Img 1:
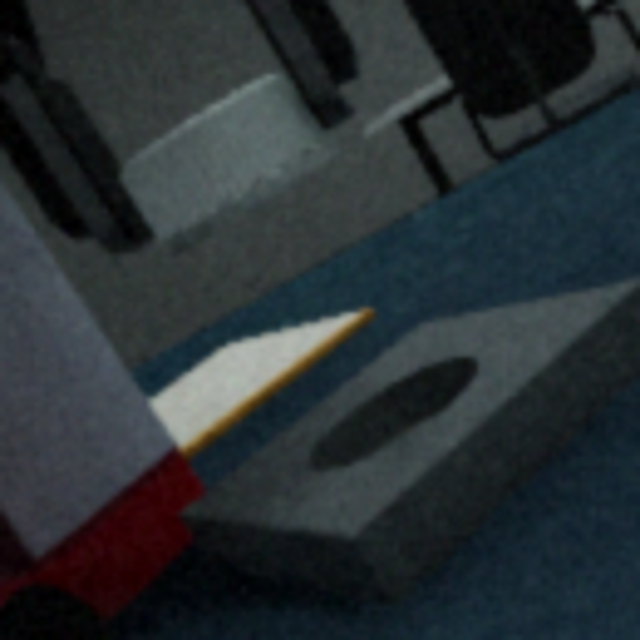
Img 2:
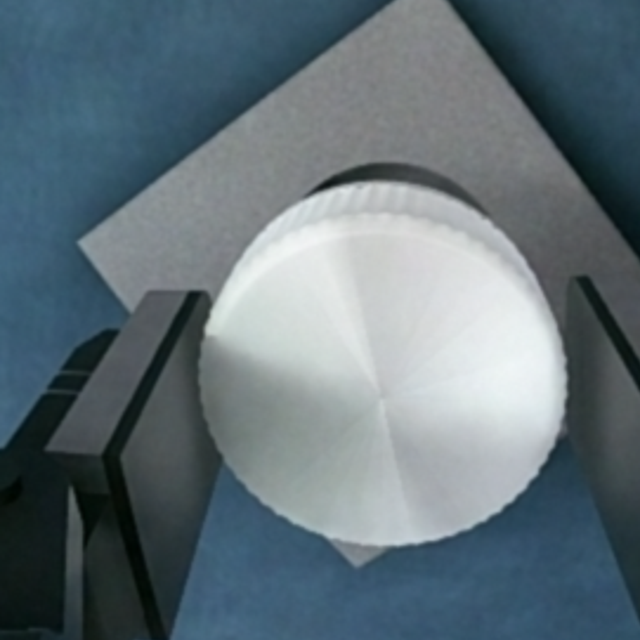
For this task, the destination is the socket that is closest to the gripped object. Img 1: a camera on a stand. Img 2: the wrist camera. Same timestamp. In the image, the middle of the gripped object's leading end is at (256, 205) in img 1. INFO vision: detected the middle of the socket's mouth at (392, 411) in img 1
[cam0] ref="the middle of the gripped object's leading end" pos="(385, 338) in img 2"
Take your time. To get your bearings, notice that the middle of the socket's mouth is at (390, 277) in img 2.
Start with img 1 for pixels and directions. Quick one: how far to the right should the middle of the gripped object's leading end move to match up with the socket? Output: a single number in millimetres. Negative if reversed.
1.5

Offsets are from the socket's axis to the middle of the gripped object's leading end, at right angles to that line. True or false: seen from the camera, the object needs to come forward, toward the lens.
False
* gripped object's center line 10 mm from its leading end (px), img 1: (228, 162)
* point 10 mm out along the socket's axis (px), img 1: (369, 374)
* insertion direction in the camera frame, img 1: [0.50, 0.83, 0.24]
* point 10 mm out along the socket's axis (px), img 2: (389, 292)
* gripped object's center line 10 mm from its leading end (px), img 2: (384, 367)
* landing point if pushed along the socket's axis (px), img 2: (391, 240)
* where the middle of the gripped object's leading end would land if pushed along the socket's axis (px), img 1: (391, 422)
